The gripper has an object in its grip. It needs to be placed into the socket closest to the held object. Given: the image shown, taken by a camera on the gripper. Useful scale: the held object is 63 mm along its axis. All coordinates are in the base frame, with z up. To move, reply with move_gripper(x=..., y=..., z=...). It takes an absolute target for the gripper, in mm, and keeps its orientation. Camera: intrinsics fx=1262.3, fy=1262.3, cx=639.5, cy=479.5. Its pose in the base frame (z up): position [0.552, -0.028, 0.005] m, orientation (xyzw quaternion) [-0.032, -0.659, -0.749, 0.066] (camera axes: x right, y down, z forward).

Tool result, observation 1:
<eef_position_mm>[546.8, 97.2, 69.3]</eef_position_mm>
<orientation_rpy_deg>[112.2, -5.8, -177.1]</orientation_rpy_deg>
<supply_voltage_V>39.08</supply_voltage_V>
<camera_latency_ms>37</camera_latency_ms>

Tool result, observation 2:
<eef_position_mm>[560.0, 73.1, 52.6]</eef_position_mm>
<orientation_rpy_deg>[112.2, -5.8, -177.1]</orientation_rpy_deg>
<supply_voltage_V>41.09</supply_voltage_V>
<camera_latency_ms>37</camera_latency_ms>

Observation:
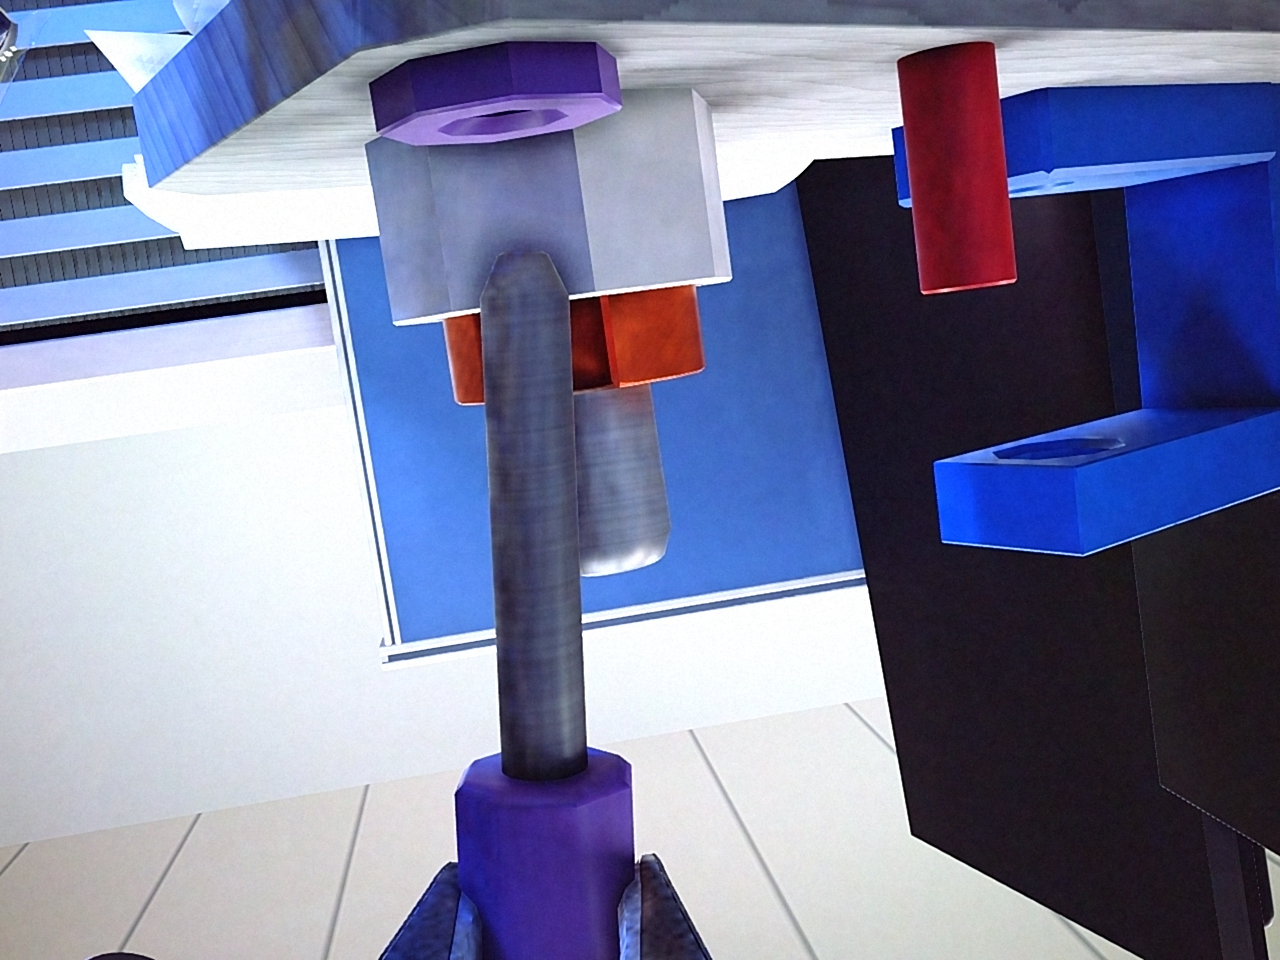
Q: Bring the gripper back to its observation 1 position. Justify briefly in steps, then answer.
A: Now at [560.0, 73.1, 52.6]
Move by [-13.2, 24.1, 16.7]
x: 560.0 - 13.2 = 546.8
y: 73.1 + 24.1 = 97.2
z: 52.6 + 16.7 = 69.3
Answer: move_gripper(x=546.8, y=97.2, z=69.3)
